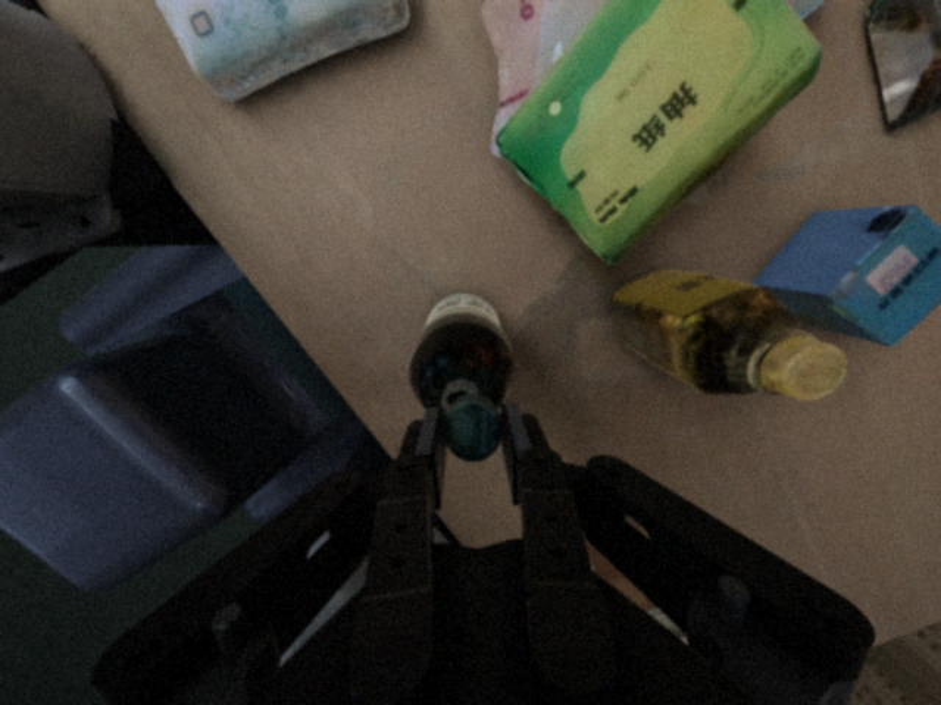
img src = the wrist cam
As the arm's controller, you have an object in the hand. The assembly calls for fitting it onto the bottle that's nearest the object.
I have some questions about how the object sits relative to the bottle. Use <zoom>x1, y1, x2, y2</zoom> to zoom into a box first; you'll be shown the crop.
<zoom>400, 340, 550, 490</zoom>
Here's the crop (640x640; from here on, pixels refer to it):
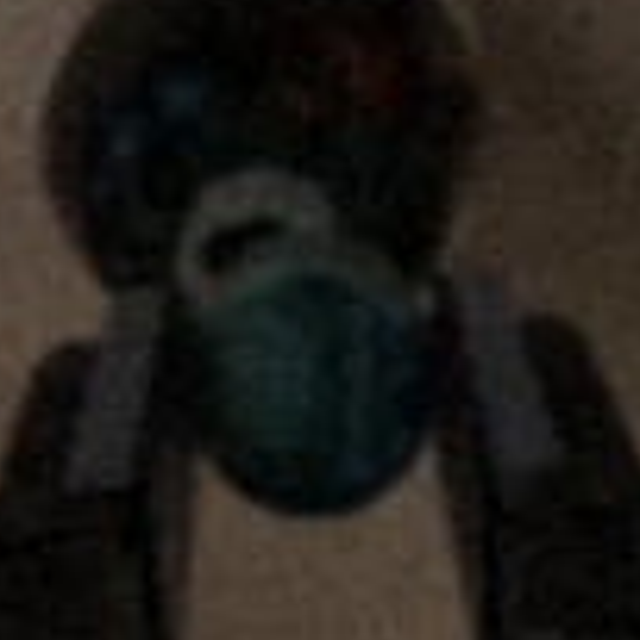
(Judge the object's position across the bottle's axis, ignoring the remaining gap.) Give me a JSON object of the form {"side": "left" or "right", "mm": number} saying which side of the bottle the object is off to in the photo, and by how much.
{"side": "right", "mm": 5.1}
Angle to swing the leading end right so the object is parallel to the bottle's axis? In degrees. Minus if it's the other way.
-1
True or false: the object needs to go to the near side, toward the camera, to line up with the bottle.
False
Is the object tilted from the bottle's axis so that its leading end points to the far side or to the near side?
far side
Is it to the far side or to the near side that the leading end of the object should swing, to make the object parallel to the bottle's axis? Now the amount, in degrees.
near side, 12 degrees
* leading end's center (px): (310, 345)
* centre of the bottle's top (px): (262, 281)
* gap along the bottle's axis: 21.7 mm
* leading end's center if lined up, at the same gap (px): (259, 375)
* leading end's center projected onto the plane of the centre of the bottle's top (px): (307, 255)
